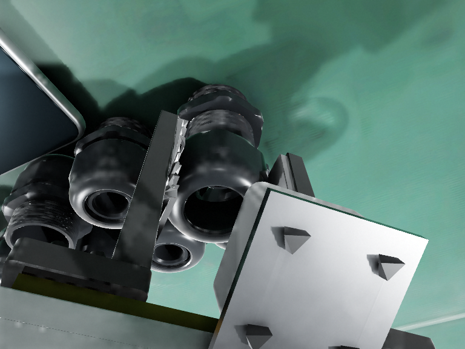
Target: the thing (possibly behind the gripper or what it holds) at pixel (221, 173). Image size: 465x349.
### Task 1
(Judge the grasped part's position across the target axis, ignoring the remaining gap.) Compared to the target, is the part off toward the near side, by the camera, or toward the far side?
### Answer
Toward the near side, 7.2 mm.
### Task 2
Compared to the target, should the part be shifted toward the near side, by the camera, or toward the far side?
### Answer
Toward the far side, 7.2 mm.
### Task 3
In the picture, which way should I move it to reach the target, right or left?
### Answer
right
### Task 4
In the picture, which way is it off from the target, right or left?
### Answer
left
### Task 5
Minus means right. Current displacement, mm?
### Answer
2.2 mm
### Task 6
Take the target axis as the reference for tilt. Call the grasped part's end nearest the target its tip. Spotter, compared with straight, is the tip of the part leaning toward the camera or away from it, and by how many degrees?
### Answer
Away from the camera, 9°
